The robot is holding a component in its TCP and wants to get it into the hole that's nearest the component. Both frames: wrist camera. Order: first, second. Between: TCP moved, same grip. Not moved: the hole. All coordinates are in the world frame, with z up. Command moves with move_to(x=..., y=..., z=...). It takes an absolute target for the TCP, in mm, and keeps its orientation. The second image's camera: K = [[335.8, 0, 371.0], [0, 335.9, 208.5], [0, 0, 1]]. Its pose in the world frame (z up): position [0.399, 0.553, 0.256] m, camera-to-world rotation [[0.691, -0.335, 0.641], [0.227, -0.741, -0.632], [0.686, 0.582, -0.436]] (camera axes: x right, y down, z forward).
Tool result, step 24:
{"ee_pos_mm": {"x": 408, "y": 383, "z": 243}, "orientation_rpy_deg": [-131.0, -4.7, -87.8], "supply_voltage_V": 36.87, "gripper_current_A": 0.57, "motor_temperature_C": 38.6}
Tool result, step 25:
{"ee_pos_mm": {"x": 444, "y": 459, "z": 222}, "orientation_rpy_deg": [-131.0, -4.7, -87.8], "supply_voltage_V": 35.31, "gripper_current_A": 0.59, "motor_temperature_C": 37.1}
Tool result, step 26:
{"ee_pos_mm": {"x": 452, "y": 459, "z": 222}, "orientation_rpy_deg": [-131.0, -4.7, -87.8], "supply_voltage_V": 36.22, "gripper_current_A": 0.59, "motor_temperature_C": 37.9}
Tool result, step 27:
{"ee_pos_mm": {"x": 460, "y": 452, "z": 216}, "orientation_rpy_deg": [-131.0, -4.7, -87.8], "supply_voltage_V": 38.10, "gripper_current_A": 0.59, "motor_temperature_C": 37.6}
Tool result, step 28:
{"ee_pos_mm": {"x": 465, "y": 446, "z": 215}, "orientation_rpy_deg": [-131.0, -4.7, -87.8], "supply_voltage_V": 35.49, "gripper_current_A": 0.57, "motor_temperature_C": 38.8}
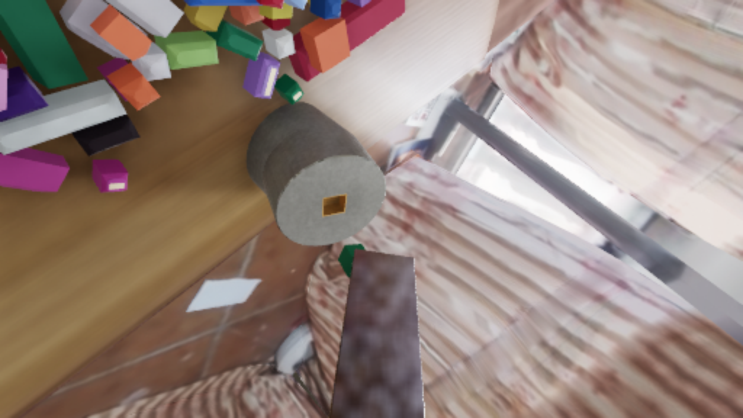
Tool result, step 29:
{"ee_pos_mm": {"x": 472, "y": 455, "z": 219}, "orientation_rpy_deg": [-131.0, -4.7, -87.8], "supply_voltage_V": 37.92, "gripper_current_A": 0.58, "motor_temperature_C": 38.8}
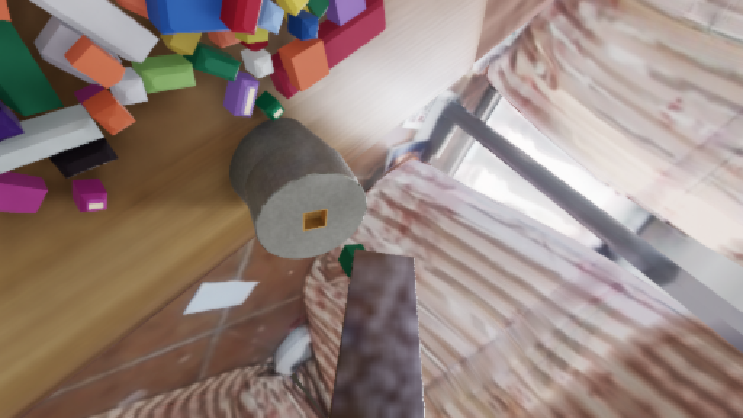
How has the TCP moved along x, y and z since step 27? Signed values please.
{"x": 12, "y": 3, "z": 3}
